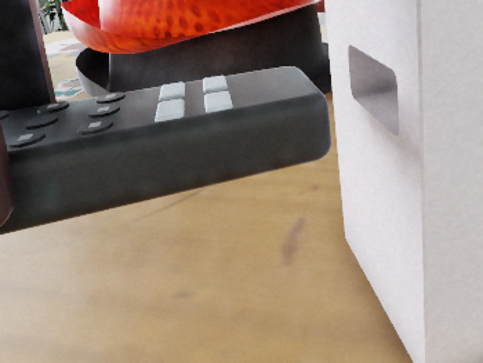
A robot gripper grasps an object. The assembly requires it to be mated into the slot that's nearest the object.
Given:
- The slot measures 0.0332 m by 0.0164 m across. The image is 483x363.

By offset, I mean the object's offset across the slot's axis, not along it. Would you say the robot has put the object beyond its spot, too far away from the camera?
Yes
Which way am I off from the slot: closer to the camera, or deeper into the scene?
Deeper into the scene.
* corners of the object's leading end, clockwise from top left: (299, 64), (331, 94), (336, 155), (305, 113)
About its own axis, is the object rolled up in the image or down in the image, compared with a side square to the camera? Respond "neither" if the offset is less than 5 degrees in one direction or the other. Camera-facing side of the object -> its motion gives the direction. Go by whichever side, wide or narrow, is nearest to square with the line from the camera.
down
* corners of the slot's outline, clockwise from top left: (347, 42), (397, 72), (399, 140), (351, 96)
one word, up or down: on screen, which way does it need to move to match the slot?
up
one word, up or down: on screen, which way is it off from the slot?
down
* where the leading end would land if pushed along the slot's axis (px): (367, 95)
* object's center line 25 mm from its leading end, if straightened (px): (216, 124)
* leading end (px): (316, 105)
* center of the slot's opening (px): (370, 86)
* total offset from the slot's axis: 4.7 mm
